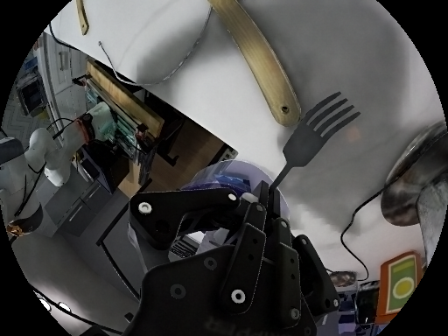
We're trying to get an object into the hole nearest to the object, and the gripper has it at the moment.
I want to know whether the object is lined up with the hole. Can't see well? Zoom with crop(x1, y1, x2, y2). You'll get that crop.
crop(150, 180, 250, 280)
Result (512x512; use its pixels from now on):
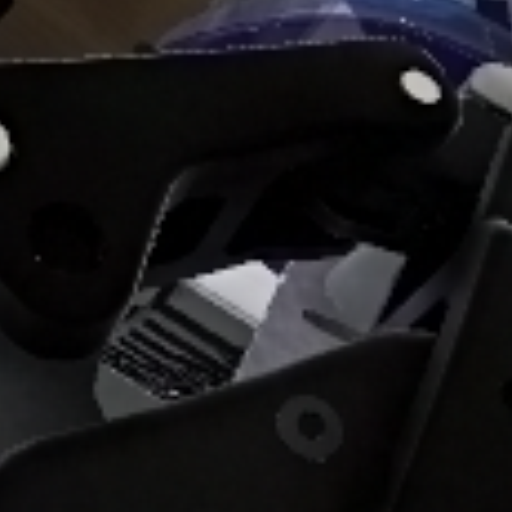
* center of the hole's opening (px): (346, 333)
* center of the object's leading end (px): (350, 314)
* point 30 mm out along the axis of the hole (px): (375, 306)
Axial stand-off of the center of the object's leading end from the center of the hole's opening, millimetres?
Can't tell exactly from this far: probably 0 to 6 mm. A closer look would settle it.
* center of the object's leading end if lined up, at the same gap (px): (349, 331)
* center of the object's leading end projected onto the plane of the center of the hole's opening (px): (347, 317)
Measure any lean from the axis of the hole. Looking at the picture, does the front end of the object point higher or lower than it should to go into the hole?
lower
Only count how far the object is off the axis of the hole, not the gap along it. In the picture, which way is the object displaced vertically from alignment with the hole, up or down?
Up
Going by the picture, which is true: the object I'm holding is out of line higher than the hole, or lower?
higher
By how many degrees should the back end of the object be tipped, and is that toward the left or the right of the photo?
14°, toward the left.
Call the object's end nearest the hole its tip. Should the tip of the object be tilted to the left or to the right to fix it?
The tip should be tilted to the right.
